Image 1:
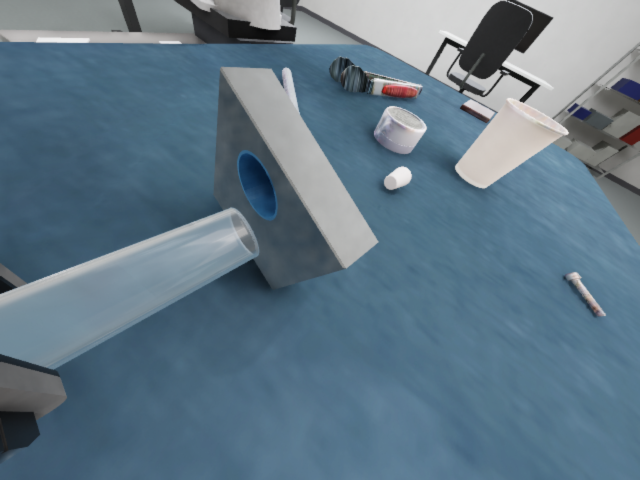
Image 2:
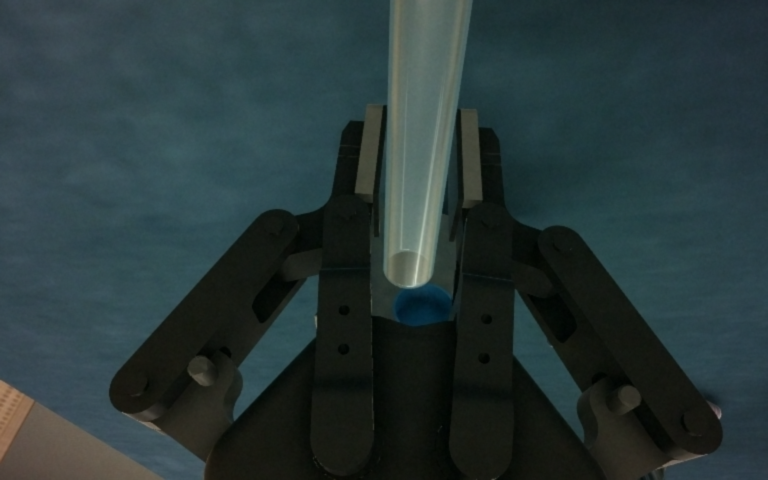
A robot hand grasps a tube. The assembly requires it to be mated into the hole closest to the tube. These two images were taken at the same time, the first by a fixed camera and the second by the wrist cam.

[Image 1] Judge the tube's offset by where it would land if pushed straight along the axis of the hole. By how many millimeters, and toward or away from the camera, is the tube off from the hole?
5 mm away from the camera.

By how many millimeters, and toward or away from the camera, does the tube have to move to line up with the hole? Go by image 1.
5 mm toward the camera.
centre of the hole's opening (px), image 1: (256, 188)
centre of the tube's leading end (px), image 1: (244, 232)
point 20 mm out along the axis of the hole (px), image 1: (201, 206)
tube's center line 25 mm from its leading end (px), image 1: (173, 265)
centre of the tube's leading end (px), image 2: (408, 268)
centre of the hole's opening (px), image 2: (424, 308)
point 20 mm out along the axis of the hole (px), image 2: (428, 279)
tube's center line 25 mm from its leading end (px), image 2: (411, 228)
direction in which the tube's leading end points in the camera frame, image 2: [-0.02, 0.66, 0.75]
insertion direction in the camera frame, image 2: [-0.02, 0.66, 0.75]
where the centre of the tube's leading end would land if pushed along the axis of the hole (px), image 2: (407, 283)
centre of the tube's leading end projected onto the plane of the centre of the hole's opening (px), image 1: (266, 222)

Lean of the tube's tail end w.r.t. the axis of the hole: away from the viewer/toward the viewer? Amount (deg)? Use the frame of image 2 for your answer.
0.3° away
